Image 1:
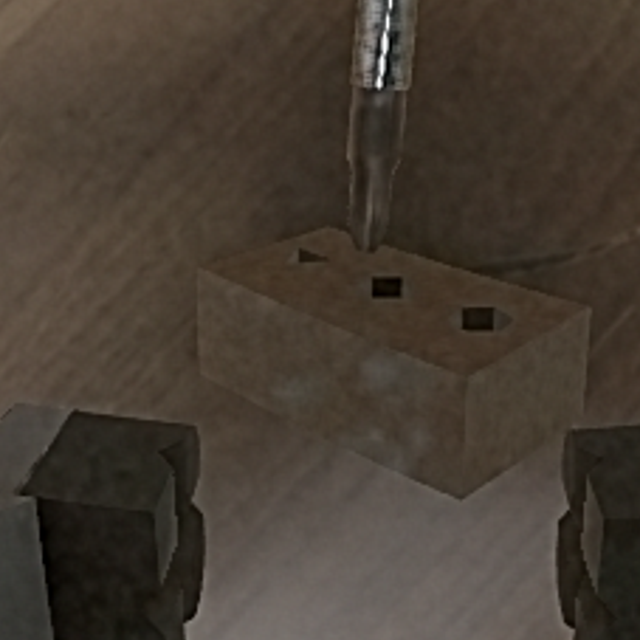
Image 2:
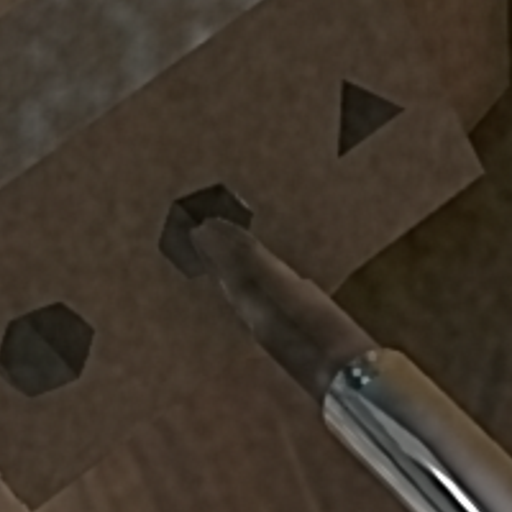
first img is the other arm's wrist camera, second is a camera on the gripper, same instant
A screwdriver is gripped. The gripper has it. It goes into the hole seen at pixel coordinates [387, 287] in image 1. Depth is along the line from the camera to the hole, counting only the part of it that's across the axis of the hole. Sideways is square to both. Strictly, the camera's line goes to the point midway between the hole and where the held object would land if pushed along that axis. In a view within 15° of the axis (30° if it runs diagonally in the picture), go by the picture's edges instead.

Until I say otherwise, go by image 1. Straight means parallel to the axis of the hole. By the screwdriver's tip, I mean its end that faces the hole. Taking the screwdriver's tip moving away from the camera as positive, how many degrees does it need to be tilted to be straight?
5°
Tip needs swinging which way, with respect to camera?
Away from the camera.
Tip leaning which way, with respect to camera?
Toward the camera.
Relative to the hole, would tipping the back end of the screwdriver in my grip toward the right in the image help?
No
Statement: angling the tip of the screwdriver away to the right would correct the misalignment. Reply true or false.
true
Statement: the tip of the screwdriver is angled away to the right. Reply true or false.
false
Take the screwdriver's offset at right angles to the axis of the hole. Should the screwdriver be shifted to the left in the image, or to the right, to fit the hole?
It should be shifted to the right.
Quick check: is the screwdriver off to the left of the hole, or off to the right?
It's off to the left.
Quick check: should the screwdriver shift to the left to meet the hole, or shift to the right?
It should shift to the right.
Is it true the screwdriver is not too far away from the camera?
Yes
